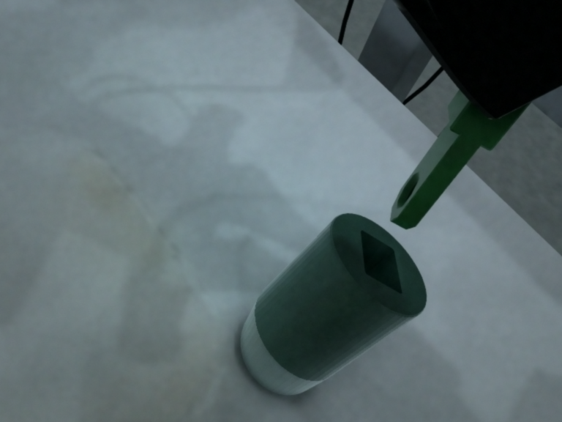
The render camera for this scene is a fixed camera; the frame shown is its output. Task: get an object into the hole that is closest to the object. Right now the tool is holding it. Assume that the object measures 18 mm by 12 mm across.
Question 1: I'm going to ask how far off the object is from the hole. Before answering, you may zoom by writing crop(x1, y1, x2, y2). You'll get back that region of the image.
crop(282, 90, 562, 370)
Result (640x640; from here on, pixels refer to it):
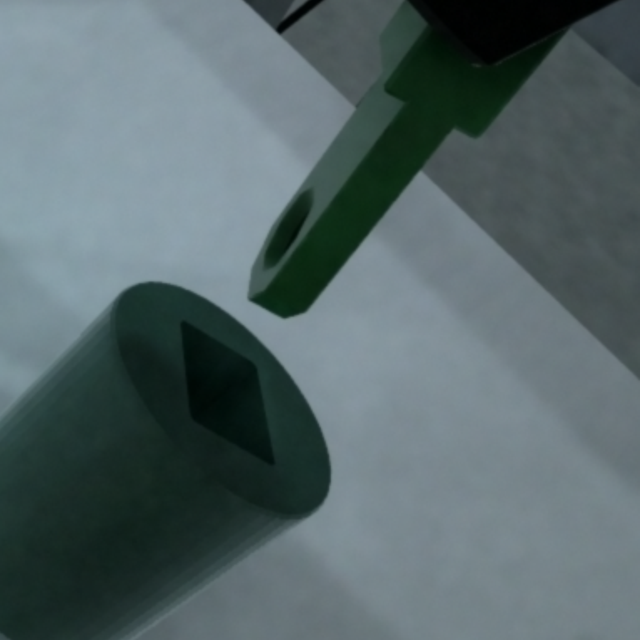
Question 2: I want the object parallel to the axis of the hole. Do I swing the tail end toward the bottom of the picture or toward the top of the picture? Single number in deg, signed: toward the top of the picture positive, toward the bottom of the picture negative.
-9
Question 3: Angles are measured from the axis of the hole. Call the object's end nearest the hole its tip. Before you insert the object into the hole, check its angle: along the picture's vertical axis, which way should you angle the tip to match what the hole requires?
Up
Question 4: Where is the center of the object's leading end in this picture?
(267, 293)
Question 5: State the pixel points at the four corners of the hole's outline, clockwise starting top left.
(179, 317), (256, 364), (275, 468), (190, 419)
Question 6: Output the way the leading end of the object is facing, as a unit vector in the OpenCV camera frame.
[-0.38, 0.72, 0.59]
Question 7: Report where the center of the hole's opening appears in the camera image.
(225, 389)
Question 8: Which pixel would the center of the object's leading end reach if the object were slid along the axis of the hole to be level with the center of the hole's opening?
(197, 357)
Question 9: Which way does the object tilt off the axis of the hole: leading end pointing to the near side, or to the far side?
far side
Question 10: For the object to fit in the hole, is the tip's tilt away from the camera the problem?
Yes
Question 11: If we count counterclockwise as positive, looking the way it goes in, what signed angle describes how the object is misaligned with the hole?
-13°
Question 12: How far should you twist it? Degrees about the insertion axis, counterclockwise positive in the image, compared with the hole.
+13
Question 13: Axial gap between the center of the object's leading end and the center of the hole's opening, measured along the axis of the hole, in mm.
15 mm
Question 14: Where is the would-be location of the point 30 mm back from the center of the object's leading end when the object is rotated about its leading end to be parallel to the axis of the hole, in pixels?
(441, 137)
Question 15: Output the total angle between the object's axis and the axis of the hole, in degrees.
12°
